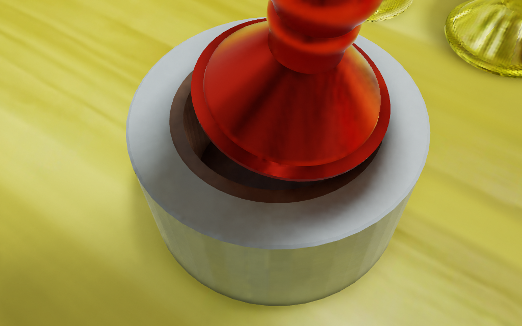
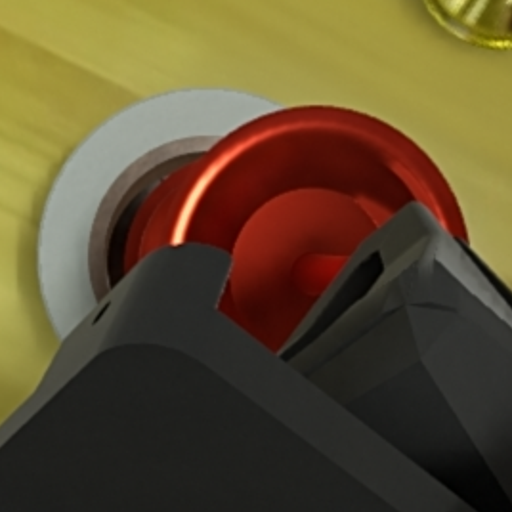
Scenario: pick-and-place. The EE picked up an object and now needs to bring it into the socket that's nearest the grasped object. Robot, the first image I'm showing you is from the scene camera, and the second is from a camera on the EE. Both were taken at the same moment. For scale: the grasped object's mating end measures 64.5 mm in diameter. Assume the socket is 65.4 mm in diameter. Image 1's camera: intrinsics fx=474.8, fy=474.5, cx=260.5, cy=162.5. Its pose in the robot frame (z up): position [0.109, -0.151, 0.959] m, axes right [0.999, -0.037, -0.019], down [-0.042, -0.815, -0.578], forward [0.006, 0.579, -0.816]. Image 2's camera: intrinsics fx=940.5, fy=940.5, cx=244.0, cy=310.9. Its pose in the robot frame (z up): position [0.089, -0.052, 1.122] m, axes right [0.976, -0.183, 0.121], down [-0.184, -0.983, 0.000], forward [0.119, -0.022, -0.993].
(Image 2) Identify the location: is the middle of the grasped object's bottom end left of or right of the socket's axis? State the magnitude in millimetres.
Right, 5 mm
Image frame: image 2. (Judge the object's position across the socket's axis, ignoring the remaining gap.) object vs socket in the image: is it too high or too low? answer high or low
low
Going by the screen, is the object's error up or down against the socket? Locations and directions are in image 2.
The error is down on the screen.
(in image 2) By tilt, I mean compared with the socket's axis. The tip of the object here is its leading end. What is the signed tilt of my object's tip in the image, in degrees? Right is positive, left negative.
-9°
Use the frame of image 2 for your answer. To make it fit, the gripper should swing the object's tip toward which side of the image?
Right
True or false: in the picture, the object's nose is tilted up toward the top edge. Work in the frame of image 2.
True
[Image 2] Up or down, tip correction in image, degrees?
Down 4°
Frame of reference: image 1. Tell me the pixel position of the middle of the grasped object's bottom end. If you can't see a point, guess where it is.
(291, 94)
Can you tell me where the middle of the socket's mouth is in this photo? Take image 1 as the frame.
(276, 110)
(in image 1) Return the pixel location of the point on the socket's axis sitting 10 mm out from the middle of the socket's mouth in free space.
(276, 90)
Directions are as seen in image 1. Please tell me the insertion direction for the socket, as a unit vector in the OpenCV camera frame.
[0.02, 0.58, 0.82]
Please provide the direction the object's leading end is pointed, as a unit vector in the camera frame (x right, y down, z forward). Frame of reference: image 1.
[-0.12, 0.49, 0.86]
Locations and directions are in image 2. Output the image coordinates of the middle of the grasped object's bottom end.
(232, 265)
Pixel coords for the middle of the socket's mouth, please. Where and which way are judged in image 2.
(211, 257)
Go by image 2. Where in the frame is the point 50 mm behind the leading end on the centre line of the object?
(285, 271)
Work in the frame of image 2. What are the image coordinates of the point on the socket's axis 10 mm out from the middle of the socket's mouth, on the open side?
(214, 255)
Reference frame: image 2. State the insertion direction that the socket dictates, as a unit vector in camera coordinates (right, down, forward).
[-0.12, 0.00, 0.99]
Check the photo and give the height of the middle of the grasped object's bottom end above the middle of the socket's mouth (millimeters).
12 mm
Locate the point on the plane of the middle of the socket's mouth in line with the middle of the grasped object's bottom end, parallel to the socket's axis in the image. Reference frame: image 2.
(228, 267)
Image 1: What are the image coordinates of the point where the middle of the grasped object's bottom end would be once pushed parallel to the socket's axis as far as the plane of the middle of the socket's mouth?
(290, 118)
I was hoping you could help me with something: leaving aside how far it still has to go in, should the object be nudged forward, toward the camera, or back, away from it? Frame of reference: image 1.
back
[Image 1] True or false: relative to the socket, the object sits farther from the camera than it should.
False
